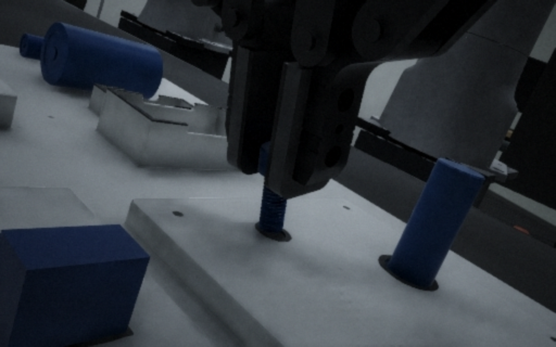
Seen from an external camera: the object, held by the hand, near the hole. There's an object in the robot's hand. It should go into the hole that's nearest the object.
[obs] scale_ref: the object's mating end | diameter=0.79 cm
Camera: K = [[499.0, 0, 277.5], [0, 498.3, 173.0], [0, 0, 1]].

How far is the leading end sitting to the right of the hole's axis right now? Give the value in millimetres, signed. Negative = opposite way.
-1.2
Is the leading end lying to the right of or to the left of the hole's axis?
left
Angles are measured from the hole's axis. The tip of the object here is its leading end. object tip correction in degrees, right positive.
-12
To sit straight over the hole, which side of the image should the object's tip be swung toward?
Left
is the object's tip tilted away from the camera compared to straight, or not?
yes
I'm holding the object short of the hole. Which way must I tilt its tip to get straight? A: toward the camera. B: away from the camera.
A
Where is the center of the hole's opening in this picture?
(273, 231)
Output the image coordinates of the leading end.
(270, 227)
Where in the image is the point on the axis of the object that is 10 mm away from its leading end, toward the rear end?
(274, 200)
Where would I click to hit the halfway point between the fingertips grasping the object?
(281, 154)
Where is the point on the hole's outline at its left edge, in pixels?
(260, 226)
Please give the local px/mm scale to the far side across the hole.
1.1
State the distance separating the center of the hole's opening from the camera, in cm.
16.3 cm
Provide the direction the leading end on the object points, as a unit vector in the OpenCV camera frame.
[-0.12, 0.89, 0.43]
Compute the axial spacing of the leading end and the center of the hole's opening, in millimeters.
1.5
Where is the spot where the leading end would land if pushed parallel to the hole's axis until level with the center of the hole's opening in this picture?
(269, 231)
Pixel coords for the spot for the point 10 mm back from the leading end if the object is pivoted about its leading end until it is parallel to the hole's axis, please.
(281, 199)
